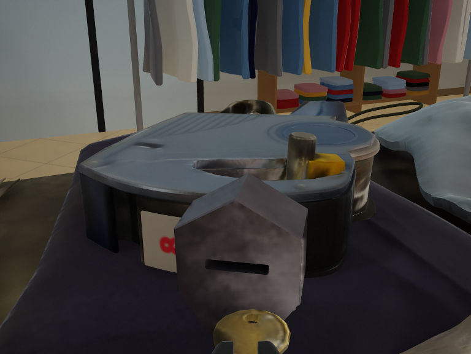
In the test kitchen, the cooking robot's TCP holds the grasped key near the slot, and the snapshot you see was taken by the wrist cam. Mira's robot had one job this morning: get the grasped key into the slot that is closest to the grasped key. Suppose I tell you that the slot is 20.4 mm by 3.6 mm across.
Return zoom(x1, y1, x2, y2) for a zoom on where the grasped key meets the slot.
zoom(150, 134, 370, 354)
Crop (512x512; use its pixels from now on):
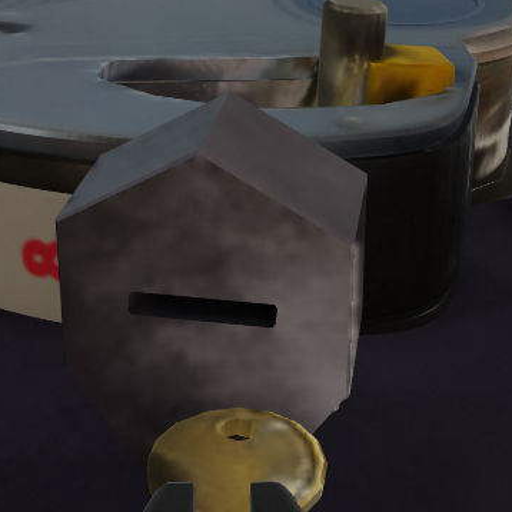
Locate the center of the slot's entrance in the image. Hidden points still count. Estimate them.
[201, 309]
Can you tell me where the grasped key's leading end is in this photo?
[235, 413]
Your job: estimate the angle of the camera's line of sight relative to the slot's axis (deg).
33
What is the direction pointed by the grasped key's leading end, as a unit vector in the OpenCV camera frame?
[0.05, -0.36, 0.93]
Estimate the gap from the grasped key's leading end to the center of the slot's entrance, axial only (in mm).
24.5
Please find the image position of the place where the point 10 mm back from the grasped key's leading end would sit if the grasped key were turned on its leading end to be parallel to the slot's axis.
[218, 470]
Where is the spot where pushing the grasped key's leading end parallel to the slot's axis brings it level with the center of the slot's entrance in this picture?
[268, 303]
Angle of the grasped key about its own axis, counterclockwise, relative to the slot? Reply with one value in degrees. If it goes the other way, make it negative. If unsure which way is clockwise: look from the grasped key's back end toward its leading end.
+1
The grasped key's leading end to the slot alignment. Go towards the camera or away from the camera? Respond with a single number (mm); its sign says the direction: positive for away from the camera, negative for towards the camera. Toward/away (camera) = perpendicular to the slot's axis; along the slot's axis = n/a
+4.5
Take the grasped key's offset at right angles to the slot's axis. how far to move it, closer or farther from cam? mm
farther, 4.5 mm
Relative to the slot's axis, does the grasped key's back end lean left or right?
Right
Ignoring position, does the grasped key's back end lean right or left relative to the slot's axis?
Right
